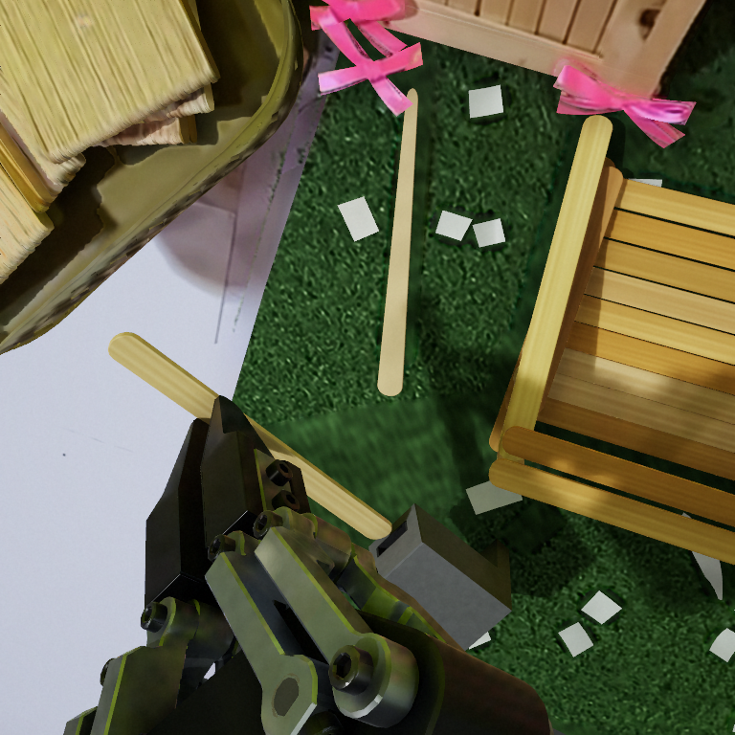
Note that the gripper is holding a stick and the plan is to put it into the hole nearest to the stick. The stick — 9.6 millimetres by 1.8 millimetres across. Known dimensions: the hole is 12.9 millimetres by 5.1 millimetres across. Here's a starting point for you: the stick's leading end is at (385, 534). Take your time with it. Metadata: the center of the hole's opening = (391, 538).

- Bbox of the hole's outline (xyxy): [378, 522, 405, 556]
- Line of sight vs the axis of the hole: 64 degrees
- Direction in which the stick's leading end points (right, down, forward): [0.63, 0.57, 0.53]
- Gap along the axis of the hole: 3 mm
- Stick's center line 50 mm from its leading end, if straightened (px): (268, 445)
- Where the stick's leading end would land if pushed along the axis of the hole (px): (391, 538)
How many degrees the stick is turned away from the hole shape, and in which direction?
12° clockwise
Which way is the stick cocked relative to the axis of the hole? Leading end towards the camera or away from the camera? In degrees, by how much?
Away, 16 degrees
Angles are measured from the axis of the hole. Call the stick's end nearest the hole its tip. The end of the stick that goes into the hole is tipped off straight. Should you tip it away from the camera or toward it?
toward
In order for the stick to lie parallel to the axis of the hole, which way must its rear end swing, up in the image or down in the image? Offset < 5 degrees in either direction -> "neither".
neither
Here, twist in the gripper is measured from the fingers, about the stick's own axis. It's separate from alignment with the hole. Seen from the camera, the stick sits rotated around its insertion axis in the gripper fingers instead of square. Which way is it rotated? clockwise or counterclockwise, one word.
clockwise
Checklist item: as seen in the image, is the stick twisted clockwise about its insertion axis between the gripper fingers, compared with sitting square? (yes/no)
Yes
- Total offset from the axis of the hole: 0 mm
